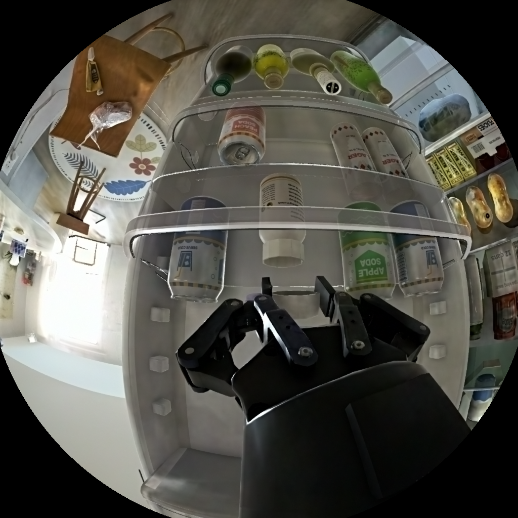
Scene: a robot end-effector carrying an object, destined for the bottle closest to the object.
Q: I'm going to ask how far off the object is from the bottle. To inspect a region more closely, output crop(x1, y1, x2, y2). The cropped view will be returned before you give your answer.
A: crop(250, 240, 350, 340)
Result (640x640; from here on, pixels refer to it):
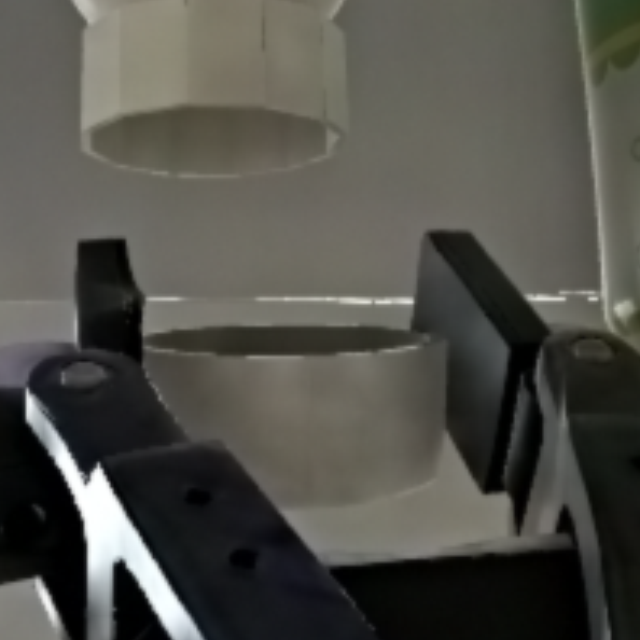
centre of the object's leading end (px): (283, 338)
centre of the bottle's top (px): (213, 144)
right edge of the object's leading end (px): (445, 335)
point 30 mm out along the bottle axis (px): (213, 358)
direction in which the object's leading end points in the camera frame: [0.00, -1.00, 0.08]
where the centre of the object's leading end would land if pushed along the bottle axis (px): (280, 142)
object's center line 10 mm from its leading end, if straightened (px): (283, 412)
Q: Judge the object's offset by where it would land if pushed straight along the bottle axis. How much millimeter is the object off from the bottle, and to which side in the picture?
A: 9.5 mm to the right
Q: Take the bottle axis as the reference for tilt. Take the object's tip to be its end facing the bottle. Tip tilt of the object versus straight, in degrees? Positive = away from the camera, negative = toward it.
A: -11.9°
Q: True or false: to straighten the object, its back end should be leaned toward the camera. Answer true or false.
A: true
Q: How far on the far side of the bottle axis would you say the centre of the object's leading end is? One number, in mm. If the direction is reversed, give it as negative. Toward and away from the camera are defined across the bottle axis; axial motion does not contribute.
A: -0.9
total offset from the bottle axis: 9.6 mm
